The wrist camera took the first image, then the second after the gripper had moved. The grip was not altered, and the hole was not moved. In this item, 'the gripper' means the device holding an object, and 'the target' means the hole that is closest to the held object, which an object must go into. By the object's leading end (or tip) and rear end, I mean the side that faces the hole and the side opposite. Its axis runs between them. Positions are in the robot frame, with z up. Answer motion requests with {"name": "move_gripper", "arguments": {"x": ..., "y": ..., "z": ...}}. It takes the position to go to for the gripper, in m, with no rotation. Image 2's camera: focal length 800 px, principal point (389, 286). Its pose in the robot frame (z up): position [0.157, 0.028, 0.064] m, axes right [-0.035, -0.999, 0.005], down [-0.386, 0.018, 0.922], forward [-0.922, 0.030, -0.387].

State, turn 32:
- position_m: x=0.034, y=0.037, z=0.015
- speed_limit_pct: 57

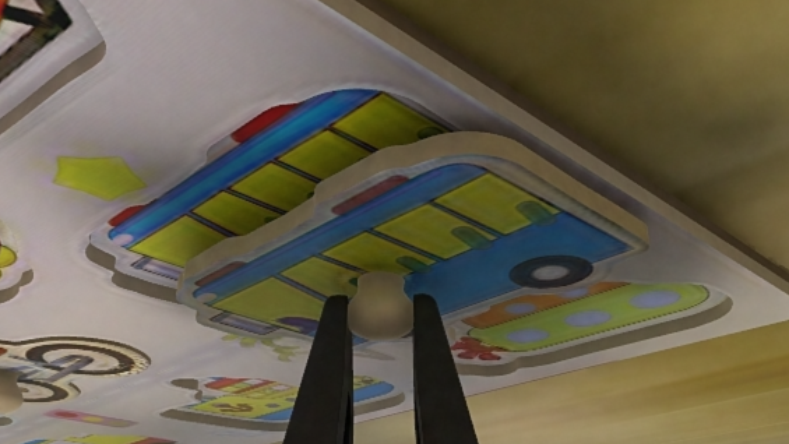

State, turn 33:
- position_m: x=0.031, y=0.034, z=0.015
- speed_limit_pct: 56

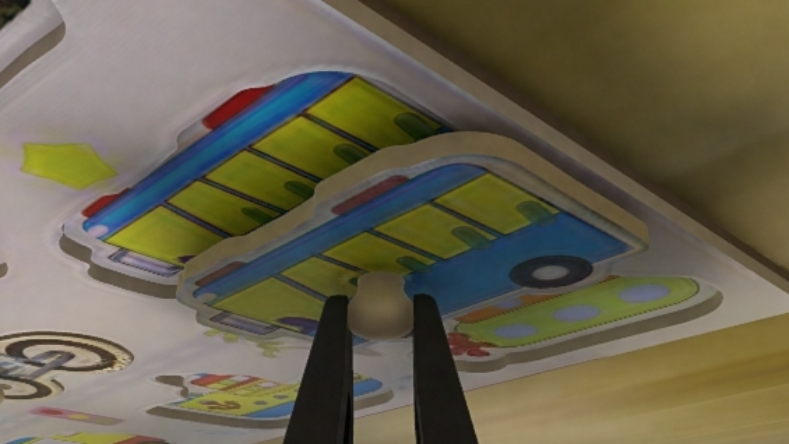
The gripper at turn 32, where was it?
x=0.034, y=0.037, z=0.015

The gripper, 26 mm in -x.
{"name": "move_gripper", "arguments": {"x": 0.005, "y": 0.034, "z": 0.015}}
